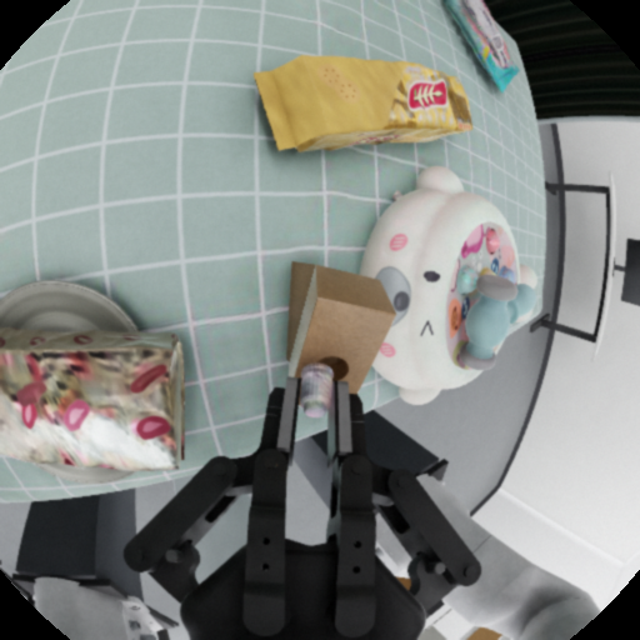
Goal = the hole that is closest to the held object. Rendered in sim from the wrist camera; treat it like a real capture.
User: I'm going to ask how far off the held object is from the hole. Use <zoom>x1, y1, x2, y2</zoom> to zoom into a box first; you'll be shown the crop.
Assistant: <zoom>250, 320, 380, 450</zoom>
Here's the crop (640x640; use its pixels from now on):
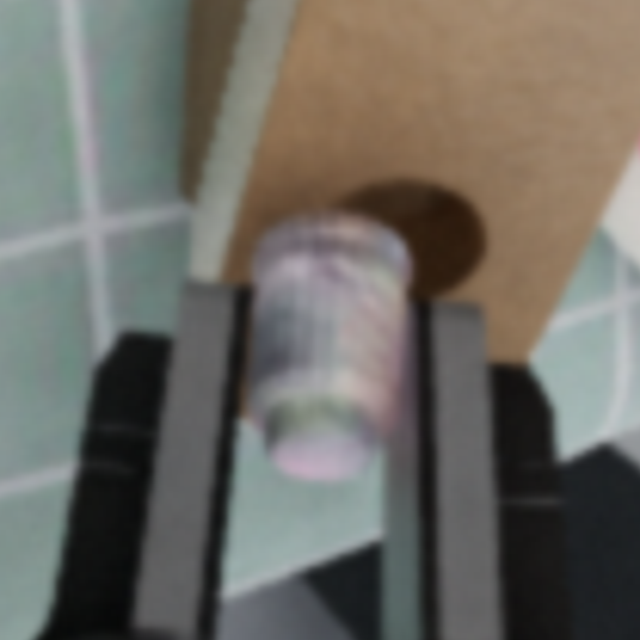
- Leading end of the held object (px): [331, 259]
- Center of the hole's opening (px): [399, 245]
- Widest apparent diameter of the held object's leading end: 157 px
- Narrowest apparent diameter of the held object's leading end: 102 px
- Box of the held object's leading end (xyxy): [253, 206, 410, 308]
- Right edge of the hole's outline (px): [487, 239]
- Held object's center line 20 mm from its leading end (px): [322, 418]
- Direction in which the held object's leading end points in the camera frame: [0.04, -0.62, 0.78]
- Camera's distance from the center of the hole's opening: 14.7 cm
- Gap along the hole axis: 3 mm
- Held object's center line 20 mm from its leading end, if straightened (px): [337, 408]
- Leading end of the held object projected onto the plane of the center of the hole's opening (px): [331, 239]
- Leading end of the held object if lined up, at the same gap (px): [401, 266]
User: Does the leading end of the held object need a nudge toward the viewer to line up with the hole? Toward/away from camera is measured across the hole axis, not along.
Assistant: No
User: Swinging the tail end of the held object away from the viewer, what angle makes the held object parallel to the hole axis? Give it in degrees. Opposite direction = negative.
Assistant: -4
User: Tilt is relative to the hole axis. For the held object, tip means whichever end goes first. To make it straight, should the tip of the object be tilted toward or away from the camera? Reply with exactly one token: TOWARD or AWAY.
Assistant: AWAY
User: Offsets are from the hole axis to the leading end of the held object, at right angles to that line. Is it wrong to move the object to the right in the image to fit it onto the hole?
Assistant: No
